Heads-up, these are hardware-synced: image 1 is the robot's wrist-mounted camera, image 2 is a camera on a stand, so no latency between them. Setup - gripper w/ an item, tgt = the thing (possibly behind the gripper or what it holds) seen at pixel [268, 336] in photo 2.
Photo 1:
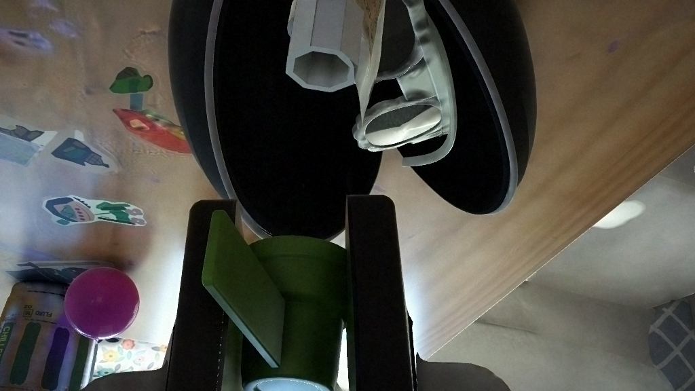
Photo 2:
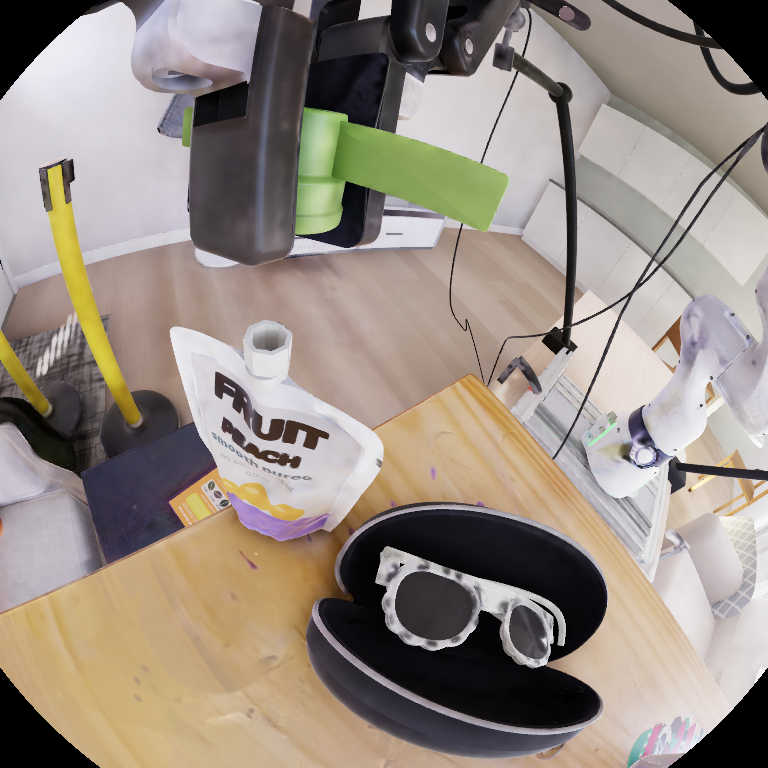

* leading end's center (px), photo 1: (298,262)
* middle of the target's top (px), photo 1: (321,70)
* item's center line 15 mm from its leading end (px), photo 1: (289,357)
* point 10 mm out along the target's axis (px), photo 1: (315,120)
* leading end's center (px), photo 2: (290,216)
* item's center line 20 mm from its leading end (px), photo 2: (308,107)
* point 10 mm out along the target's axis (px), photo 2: (269,305)
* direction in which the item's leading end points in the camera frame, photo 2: [-0.25, 0.66, 0.71]
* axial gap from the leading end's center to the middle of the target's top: 33.4 mm
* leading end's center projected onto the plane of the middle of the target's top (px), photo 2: (276,344)
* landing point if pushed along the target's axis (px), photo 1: (321,82)
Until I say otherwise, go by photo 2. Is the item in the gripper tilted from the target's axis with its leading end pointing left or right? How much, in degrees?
right, 1°
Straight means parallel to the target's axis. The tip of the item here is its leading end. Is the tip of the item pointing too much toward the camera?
Yes
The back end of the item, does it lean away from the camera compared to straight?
Yes
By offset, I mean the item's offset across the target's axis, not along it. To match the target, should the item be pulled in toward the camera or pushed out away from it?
Pushed out
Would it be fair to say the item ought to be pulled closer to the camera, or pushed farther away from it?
pushed
